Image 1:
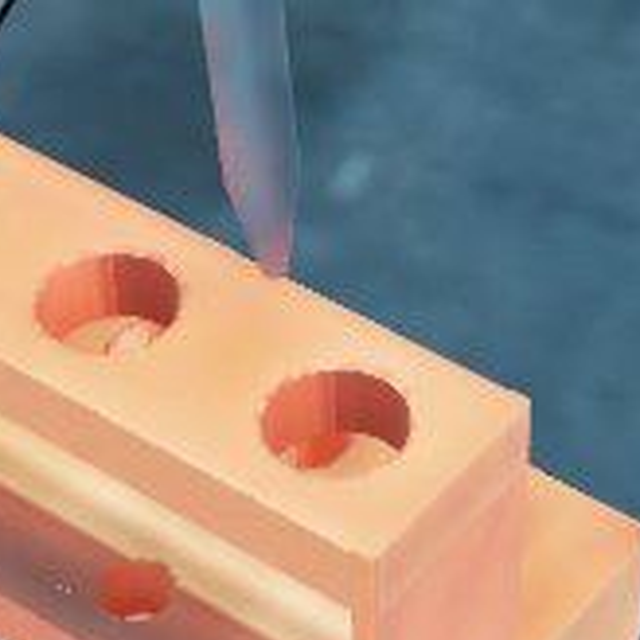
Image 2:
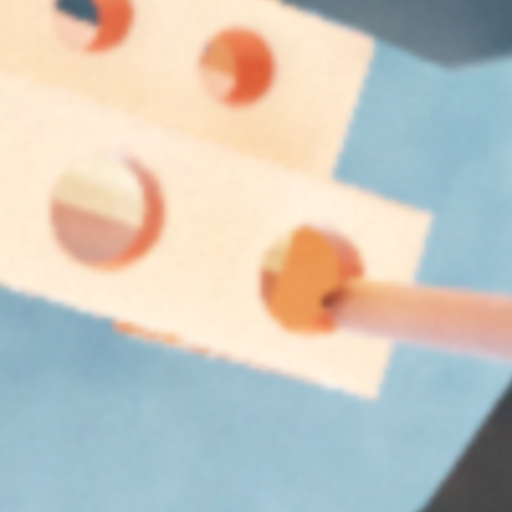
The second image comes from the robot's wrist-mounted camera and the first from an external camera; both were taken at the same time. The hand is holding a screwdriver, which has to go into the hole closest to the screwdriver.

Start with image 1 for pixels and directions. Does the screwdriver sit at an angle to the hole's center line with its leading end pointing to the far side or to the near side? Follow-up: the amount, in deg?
2 deg to the near side
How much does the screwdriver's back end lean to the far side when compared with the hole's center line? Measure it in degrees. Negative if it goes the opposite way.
2
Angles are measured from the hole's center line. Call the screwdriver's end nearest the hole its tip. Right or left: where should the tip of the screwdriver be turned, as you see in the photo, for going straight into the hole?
left
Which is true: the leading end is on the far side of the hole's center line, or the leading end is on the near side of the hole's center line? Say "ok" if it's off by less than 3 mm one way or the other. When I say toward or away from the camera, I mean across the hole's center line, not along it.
ok
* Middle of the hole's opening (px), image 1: (336, 420)
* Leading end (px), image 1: (274, 271)
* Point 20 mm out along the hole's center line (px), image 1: (329, 233)
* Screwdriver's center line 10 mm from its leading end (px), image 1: (261, 166)
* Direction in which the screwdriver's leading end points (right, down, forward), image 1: [0.12, 0.58, 0.80]
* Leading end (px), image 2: (331, 302)
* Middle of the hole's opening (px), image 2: (313, 278)
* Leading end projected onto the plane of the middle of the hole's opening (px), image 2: (278, 293)
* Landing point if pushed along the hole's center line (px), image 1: (283, 422)
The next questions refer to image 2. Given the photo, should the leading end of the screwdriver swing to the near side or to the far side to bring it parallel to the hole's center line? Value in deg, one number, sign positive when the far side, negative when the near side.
-4
